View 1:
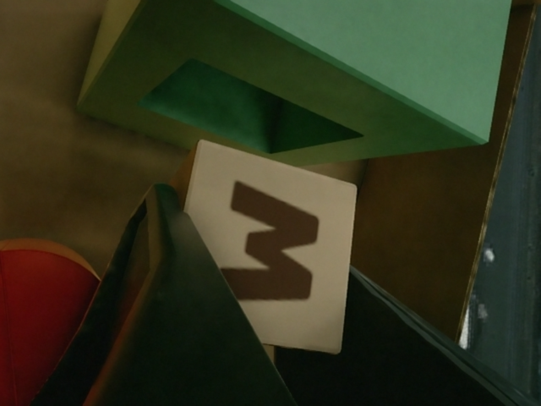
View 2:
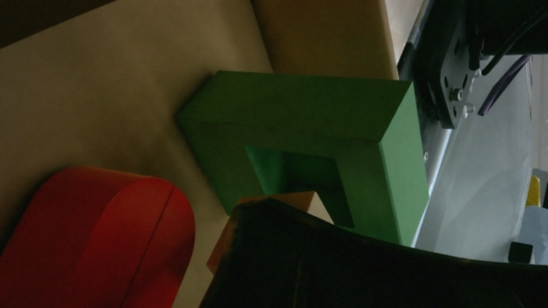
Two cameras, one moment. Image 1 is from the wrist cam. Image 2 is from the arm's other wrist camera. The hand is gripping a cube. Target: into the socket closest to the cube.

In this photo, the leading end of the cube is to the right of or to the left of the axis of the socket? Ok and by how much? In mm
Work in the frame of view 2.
4.7 mm right
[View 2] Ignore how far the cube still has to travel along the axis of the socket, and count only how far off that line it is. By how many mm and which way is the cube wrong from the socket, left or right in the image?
4.7 mm right
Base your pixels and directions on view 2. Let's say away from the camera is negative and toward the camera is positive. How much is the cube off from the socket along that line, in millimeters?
-2.5 mm
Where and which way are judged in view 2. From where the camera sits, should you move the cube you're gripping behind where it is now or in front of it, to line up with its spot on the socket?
In front
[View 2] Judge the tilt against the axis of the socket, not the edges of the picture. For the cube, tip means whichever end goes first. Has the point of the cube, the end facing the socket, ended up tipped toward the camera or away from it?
Away from it
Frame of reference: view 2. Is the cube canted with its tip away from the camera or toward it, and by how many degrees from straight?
Tip away from the camera, 6°
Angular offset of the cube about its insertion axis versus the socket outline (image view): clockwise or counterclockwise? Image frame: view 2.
counterclockwise
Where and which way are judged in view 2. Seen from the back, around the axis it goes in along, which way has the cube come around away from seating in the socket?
Counterclockwise
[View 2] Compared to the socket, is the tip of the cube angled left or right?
Left.
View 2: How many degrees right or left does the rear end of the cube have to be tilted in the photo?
7° left.
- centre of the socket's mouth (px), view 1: (241, 119)
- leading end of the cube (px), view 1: (253, 183)
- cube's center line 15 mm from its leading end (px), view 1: (241, 256)
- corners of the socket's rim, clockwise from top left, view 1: (134, 104), (191, 57), (366, 136), (269, 154)
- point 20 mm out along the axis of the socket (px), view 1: (218, 213)
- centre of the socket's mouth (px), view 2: (300, 187)
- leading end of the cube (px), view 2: (294, 223)
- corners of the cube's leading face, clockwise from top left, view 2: (238, 196), (315, 189), (349, 249), (275, 251)
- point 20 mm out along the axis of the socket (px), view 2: (274, 228)
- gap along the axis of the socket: 12.5 mm
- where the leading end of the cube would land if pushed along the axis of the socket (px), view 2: (309, 197)
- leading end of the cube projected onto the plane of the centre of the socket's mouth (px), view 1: (266, 125)
